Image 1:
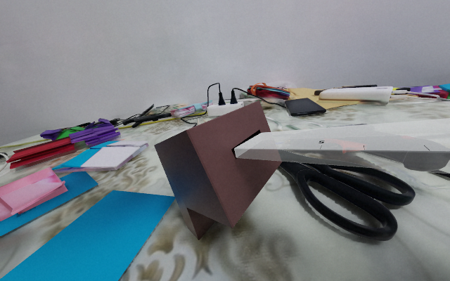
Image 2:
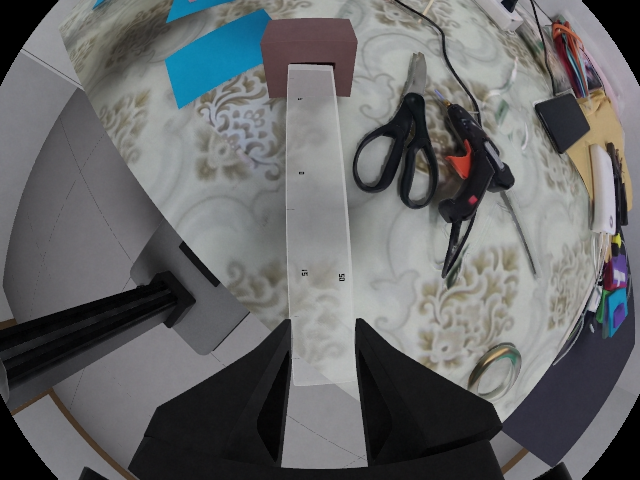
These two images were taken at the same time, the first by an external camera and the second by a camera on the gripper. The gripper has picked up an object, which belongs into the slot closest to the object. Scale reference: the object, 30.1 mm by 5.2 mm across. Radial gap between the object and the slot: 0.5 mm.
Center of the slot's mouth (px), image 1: [249, 142]
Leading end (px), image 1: [249, 143]
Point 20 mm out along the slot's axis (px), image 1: [281, 136]
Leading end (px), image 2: [310, 67]
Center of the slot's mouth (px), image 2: [312, 65]
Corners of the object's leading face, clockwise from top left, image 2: [288, 64], [332, 65], [331, 70], [288, 69]
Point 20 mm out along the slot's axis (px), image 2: [313, 80]
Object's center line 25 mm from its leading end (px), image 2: [311, 90]
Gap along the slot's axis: 2 mm
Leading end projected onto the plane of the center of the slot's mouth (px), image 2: [310, 65]
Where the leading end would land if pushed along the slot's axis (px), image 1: [247, 144]
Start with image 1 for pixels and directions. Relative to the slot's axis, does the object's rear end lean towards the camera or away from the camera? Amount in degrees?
4 degrees away
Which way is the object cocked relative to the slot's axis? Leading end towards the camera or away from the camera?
Towards
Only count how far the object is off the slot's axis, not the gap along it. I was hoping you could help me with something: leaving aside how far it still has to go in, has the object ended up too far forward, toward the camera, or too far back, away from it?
forward
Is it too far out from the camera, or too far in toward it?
Too far in toward the camera, 2 mm.
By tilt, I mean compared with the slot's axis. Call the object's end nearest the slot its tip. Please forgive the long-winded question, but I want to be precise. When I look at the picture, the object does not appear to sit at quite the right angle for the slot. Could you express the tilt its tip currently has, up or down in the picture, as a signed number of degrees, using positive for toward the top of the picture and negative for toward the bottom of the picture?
+8°
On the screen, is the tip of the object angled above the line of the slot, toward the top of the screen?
Yes
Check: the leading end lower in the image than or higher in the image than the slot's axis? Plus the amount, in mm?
1 mm lower
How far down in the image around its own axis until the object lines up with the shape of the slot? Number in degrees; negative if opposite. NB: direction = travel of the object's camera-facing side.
5
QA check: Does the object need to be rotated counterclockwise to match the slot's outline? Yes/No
Yes
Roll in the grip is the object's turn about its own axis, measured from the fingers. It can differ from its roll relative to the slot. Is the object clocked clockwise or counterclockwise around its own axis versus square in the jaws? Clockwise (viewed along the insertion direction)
Clockwise
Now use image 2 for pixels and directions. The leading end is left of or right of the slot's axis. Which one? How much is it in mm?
2 mm left
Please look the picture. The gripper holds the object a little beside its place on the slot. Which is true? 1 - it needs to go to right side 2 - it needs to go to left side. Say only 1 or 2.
1
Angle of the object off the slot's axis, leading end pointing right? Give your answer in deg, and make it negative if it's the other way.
-1
